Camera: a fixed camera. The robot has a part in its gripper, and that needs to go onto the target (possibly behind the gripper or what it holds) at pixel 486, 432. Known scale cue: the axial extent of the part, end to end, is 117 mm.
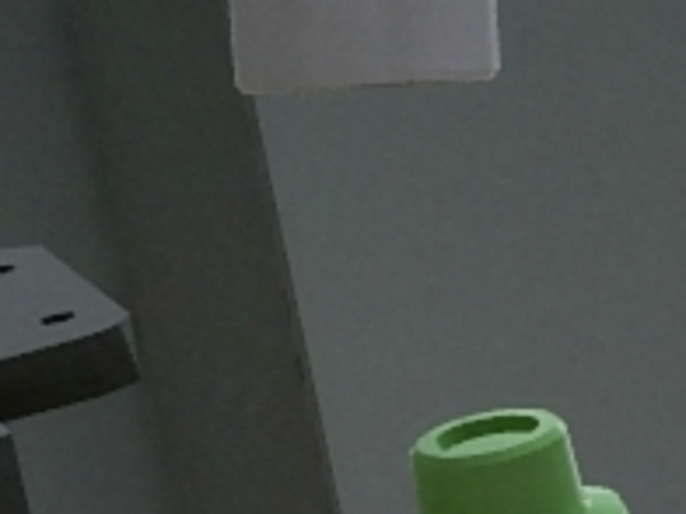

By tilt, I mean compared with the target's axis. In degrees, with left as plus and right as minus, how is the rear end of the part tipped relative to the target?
-8°
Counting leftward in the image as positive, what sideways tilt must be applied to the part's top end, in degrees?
8°
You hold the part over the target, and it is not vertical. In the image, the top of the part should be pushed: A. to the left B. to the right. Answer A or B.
A
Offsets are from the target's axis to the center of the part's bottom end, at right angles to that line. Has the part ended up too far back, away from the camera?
Yes
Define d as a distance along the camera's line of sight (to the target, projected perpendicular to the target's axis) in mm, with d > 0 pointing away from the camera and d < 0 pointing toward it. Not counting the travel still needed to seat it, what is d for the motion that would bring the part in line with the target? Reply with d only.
-1.3
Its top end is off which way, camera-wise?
Away from the camera.
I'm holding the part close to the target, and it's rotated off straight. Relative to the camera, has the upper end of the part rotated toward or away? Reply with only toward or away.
away
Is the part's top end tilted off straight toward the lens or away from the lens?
Away from the lens, 14 degrees.
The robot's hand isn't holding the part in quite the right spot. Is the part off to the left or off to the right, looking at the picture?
It's off to the left.
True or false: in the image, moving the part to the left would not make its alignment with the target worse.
False
